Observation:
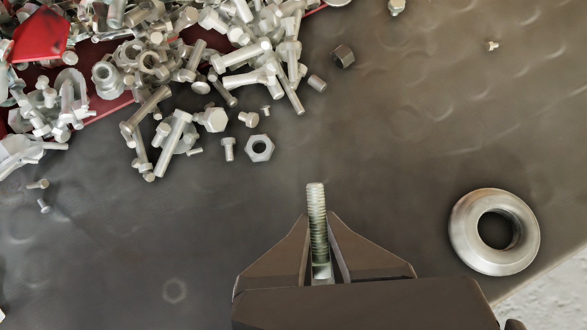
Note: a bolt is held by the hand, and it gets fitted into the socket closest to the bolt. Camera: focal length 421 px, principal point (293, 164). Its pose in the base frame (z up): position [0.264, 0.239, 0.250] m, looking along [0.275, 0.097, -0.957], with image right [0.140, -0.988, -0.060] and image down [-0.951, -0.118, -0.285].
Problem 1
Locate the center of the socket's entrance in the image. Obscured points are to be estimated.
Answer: (318, 276)
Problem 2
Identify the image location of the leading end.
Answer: (322, 274)
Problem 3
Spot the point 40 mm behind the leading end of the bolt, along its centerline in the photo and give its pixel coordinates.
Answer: (315, 190)
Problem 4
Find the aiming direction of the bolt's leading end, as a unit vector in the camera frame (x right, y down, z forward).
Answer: [0.09, 0.99, 0.07]
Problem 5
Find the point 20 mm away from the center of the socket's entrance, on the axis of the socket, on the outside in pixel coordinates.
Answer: (315, 237)
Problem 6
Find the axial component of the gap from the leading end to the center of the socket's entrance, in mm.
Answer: 2.8 mm
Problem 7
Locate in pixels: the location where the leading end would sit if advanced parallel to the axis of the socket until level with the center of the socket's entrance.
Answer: (322, 279)
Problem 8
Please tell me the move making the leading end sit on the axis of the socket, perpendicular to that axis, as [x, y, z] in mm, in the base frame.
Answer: [1.3, 2.3, -3.2]
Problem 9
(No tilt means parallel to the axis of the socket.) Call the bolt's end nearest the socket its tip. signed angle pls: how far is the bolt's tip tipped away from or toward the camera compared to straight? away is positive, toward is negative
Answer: -8°
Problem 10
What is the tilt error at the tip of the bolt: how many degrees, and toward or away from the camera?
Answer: 8° toward the camera
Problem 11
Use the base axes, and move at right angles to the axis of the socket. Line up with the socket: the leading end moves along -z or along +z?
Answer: -z
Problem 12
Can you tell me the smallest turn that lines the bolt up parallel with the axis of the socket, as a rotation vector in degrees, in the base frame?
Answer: [2, -8, 0]
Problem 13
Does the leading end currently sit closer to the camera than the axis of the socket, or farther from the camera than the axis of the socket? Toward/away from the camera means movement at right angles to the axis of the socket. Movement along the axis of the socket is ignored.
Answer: Closer
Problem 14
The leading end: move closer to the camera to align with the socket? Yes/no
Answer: No
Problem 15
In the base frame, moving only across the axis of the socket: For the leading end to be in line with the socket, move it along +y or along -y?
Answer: +y
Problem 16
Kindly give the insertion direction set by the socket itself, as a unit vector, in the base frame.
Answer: [-0.86, -0.18, -0.49]
